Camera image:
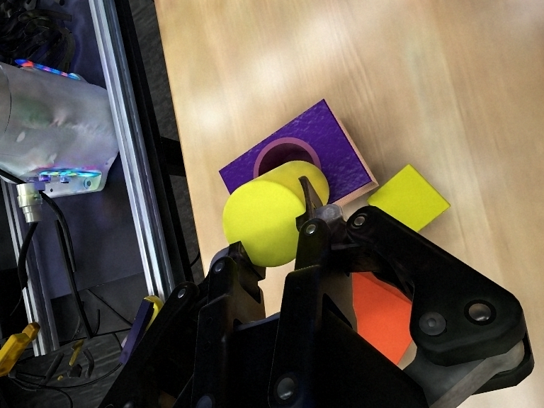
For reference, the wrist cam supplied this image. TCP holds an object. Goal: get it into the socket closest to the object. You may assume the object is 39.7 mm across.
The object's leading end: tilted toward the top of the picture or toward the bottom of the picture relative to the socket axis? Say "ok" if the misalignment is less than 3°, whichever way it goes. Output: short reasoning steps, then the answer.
Leading end at (298, 191)
50 mm back along its center line: (279, 210)
If it were straight, that would be at (268, 187)
The difference has a component of 20.7 px toward the bottom of the picture
At about 1.97 px/mm, that's 20.7 / 1.97 = 10.5 mm
Its back end leans asin(10.5 / 50) = 12° that way, so its leading end points toward the top of the picture
Answer: up
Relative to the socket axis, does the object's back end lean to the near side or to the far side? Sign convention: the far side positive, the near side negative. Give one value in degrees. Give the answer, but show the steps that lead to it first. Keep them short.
Leading end at (298, 191)
50 mm back along its center line: (279, 210)
If it were straight, that would be at (268, 187)
The difference has a component of 13.7 px to the near side
At about 1.83 px/mm, that's 13.7 / 1.83 = 7.5 mm
Its back end leans asin(7.5 / 50) = 9° that way, so its leading end points to the far side
Answer: -9
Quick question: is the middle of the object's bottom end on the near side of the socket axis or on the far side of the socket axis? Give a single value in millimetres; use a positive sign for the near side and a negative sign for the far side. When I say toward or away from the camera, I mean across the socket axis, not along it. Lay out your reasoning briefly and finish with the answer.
Leading end at (298, 191), socket at (285, 173)
Gap along the axis ≈ 6.2 mm
Pushed straight in, it lands at (301, 191)
Its miss has a component of 18.6 px to the near side
Scale that way ≈ 1.41 px/mm
Offset = 18.6 / 1.41 = 13.2 mm
Answer: +13.2
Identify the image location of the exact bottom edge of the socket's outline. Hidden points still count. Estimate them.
(280, 202)
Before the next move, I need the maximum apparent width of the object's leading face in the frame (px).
62 px
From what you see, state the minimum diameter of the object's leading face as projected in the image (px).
59 px
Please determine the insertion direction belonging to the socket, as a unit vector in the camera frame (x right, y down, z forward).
[0.38, 0.00, 0.93]
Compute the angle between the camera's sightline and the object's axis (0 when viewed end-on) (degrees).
16°
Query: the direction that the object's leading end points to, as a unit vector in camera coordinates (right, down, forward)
[0.27, -0.23, 0.93]
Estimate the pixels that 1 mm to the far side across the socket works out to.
1.4
